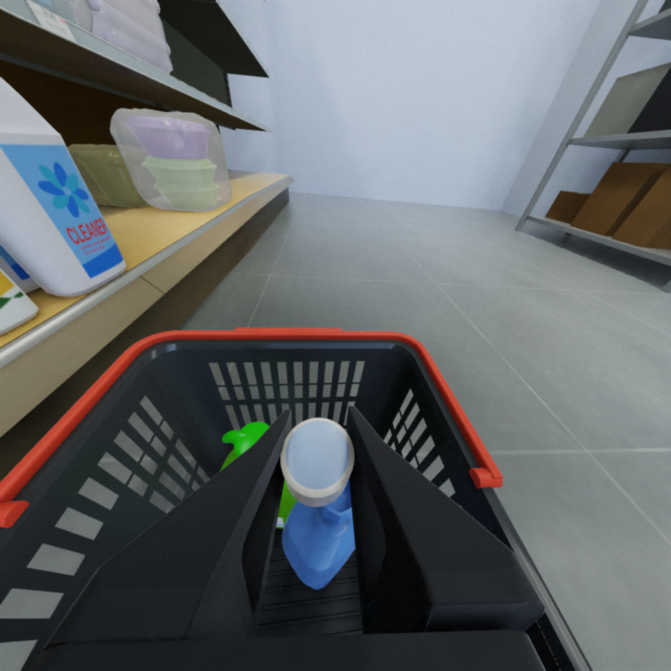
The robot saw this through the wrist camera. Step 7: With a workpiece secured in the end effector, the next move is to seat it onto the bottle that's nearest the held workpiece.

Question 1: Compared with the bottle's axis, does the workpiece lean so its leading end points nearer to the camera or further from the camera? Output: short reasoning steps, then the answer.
Leading end at [317, 467]
20 mm back along its center line: [317, 452]
If it were straight, that would be at [318, 448]
The difference has a component of 4.8 px nearer to the camera
At about 2.55 px/mm, that's 4.8 / 2.55 = 1.9 mm
Its back end leans asin(1.9 / 20) = 5° that way, so its leading end points further from the camera
Final answer: further

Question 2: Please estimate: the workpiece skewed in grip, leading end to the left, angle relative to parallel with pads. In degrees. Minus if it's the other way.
-1

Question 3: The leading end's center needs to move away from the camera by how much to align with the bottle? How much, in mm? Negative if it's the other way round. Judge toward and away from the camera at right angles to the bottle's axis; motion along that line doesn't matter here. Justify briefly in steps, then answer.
Leading end at [317, 467], bottle at [340, 489]
Gap along the axis ≈ 35.1 mm
Pushed straight on, it lands at [316, 493]
Its miss has a component of 8.3 px nearer to the camera
Scale that way ≈ 2.06 px/mm
Offset = 8.3 / 2.06 = 4.0 mm
Final answer: 4.0
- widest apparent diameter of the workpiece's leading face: 72 px
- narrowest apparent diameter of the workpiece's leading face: 63 px
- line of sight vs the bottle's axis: 17 deg
